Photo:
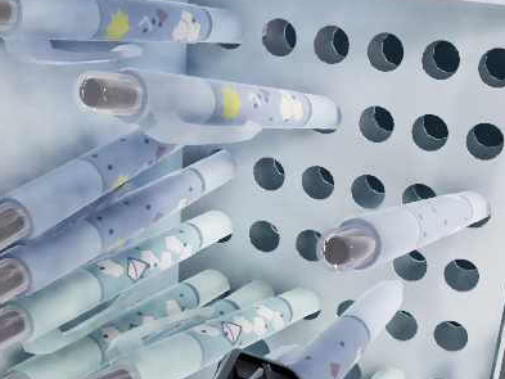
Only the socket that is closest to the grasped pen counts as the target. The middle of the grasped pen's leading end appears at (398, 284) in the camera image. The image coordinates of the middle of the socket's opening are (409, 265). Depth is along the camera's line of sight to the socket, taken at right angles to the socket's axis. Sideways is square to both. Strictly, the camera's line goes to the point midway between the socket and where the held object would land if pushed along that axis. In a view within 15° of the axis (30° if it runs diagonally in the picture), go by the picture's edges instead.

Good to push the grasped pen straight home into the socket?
No. Swing the grasped pen's tail end 5 degrees to the right and 5 degrees away from the viewer, pivoting on its leading end. Then guide it straight in.
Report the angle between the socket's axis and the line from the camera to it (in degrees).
23 degrees
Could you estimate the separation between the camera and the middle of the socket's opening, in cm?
25.4 cm
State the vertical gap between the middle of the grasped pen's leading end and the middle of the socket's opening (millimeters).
17.9 mm
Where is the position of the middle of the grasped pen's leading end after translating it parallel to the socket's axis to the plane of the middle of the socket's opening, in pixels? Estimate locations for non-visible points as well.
(409, 264)
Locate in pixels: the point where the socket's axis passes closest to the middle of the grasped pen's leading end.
(398, 285)
